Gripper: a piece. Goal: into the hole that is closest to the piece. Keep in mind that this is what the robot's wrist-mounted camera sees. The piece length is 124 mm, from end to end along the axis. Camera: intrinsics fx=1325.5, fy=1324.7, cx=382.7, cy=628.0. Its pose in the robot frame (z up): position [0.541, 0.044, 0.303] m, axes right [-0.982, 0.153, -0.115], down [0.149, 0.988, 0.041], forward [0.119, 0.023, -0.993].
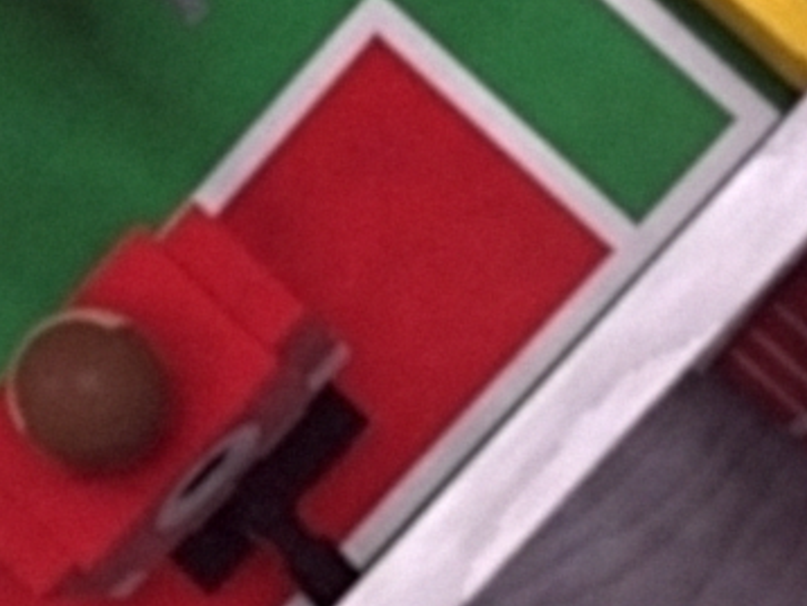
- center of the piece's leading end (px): (244, 483)
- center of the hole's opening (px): (207, 477)
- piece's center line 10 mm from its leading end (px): (319, 569)
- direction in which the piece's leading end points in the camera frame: [-0.65, -0.75, 0.13]
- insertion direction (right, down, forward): [-0.73, -0.68, 0.05]
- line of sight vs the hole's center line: 77°
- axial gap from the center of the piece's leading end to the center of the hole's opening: 2.2 mm
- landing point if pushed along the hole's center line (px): (226, 466)
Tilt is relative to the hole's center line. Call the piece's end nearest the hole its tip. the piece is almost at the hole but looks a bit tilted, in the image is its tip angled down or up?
its tip is angled up.
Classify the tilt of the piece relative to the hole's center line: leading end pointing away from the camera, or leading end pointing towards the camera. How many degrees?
5° away
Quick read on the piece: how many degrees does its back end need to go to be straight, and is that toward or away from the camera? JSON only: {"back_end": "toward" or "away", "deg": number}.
{"back_end": "away", "deg": 5}
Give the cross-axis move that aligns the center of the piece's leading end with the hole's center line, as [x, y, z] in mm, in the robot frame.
[1.2, 0.9, 2.5]
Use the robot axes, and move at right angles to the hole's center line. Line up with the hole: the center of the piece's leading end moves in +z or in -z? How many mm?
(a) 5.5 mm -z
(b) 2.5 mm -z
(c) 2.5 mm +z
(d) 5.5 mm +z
c
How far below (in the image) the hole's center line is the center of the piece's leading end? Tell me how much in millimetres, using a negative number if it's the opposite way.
-1.7
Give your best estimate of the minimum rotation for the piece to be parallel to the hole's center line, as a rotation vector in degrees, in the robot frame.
[-4, -3, 5]
